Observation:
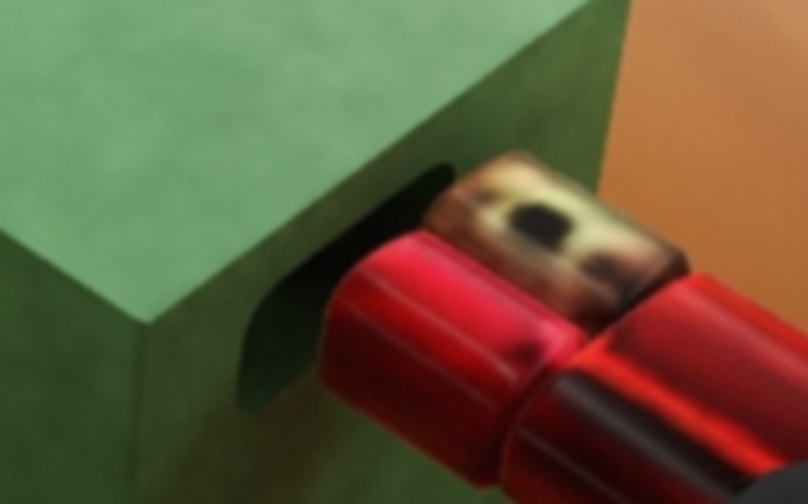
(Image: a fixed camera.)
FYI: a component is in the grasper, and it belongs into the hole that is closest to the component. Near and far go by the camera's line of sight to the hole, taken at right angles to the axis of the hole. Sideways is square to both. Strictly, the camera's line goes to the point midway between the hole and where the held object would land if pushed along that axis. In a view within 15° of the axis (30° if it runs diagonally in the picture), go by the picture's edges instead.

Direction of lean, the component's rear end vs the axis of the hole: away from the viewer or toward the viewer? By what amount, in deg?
Toward, 0.6°
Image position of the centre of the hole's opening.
(349, 283)
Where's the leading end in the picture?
(409, 252)
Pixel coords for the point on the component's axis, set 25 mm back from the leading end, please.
(710, 443)
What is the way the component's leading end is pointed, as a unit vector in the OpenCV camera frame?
[-0.81, -0.44, 0.39]
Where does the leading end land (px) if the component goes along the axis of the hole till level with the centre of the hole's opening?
(383, 237)
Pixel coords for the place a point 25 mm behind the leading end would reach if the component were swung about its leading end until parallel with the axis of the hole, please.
(713, 441)
